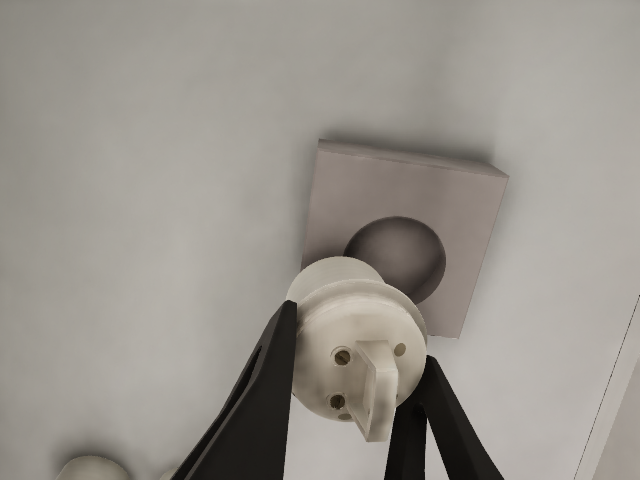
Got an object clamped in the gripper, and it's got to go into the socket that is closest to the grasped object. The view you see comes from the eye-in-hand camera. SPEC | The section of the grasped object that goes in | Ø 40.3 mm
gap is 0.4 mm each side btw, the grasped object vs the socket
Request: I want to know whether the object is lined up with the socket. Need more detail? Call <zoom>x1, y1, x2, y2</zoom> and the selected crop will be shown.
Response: <zoom>120, 120, 480, 480</zoom>
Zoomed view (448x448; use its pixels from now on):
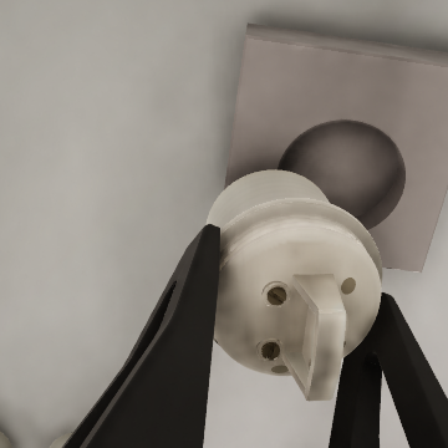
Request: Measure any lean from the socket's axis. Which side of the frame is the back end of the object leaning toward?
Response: Right
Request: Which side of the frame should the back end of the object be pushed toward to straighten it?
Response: Left
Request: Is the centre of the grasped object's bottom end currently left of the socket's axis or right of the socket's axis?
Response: left
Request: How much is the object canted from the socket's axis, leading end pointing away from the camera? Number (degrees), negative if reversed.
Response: 1
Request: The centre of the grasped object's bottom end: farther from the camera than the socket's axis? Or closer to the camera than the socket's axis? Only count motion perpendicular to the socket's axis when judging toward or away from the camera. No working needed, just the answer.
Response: farther
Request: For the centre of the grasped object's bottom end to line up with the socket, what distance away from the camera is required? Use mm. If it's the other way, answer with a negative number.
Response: -8
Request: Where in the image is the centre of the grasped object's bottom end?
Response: (269, 228)
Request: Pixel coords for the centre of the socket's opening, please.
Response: (340, 180)
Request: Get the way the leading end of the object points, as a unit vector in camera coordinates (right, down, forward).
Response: [-0.13, -0.34, 0.93]
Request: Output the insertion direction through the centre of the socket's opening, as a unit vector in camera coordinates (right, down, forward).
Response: [0.03, -0.37, 0.93]
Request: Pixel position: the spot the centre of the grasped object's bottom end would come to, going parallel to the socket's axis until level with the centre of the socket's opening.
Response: (269, 213)
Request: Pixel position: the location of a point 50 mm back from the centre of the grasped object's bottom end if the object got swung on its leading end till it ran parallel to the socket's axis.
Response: (271, 340)
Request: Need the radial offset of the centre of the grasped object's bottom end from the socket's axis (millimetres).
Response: 26 mm
